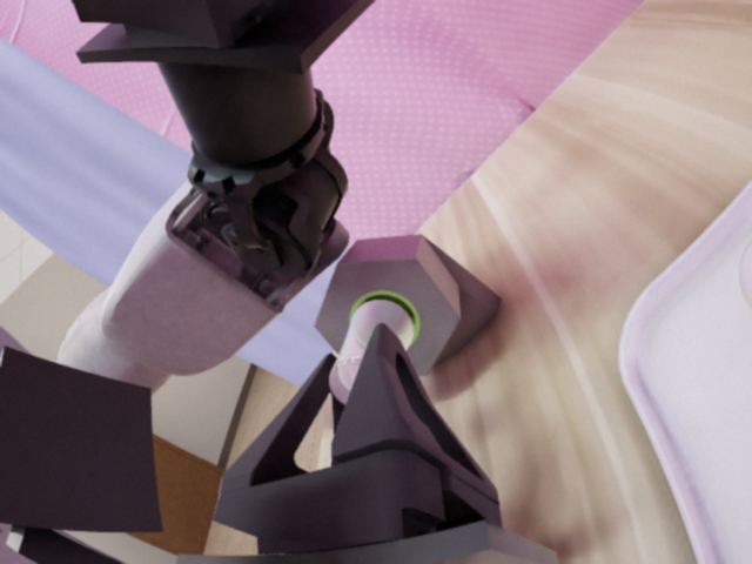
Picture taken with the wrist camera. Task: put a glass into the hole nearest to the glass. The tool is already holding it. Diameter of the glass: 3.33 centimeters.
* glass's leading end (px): [381, 329]
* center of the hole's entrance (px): [384, 323]
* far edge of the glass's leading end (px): [373, 355]
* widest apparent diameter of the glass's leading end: 64 px
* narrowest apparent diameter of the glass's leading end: 57 px
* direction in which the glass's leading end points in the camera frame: [0.19, -0.31, 0.93]
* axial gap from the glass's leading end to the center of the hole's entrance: 7 mm
